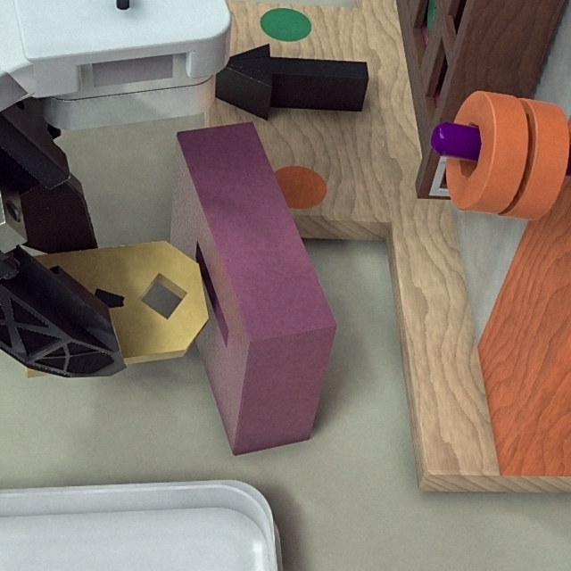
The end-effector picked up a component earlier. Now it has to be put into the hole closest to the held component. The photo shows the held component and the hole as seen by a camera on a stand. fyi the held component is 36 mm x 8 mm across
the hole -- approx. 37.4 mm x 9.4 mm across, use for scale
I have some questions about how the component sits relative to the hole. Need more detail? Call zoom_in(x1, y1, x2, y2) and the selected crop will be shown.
zoom_in(70, 170, 280, 380)
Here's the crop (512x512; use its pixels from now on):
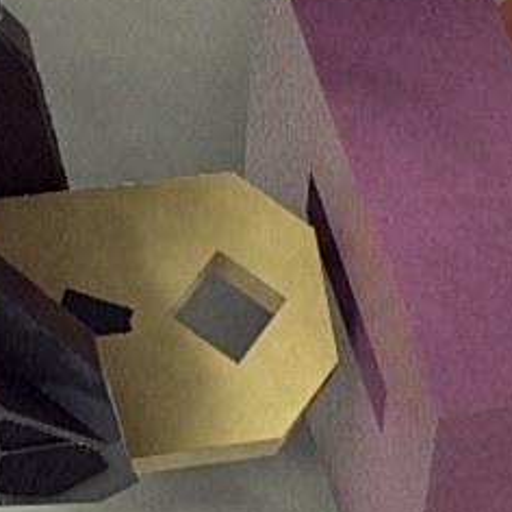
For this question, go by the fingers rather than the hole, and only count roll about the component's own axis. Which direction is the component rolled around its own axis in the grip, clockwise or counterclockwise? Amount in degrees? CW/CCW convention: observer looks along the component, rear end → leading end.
clockwise, 20.2°
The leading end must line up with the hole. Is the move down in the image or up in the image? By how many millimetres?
up, 0.1 mm
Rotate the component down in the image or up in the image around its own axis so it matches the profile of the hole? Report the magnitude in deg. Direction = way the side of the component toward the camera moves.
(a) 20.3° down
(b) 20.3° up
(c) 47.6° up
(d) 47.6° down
b
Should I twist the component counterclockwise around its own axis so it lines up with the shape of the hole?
yes
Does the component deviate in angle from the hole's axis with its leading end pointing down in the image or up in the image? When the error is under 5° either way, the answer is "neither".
neither
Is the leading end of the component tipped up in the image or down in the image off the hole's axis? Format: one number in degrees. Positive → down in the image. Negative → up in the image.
2.8
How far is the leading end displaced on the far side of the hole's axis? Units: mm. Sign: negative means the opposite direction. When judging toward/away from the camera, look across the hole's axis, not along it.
0.2
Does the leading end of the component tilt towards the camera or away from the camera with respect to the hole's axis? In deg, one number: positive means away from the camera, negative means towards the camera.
-0.6
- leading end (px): [323, 303]
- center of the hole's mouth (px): [345, 298]
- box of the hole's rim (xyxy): [306, 167, 387, 435]
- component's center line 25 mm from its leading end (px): [131, 328]
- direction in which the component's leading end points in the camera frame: [0.96, -0.12, 0.26]
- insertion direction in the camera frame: [0.95, -0.17, 0.27]
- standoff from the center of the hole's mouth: 2.9 mm
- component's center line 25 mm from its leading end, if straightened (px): [133, 337]
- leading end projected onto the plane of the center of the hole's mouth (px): [345, 299]
